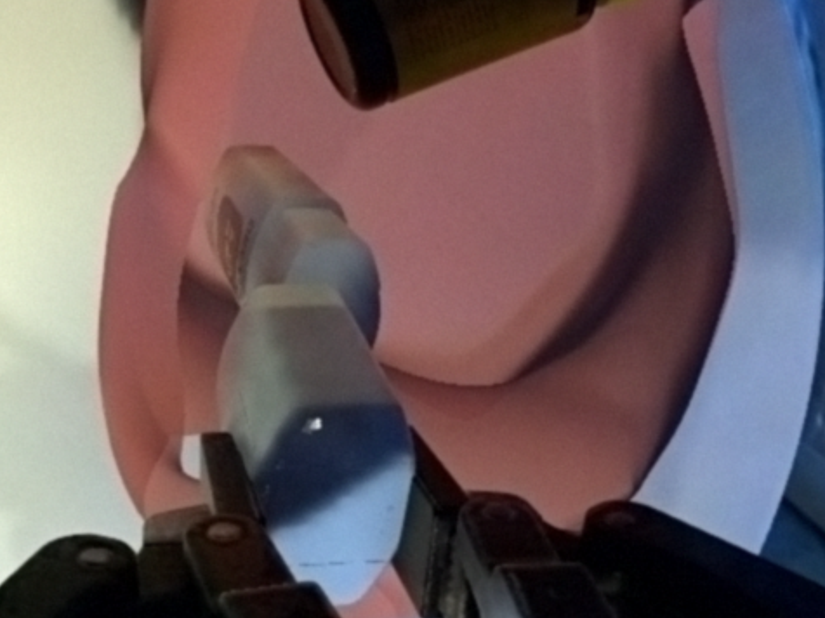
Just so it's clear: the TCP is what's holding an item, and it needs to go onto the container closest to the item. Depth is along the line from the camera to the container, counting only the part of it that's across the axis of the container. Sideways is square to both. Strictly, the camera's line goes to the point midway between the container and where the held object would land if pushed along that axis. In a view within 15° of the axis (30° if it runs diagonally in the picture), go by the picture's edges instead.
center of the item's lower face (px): (285, 381)
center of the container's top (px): (328, 322)
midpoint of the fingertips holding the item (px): (303, 476)
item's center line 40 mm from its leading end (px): (325, 502)
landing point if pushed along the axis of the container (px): (265, 341)
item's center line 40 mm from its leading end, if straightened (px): (336, 484)

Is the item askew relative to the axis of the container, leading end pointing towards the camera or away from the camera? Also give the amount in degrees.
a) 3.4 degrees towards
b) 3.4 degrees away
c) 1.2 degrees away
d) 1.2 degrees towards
a

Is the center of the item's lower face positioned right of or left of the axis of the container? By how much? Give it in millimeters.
left, 14.9 mm
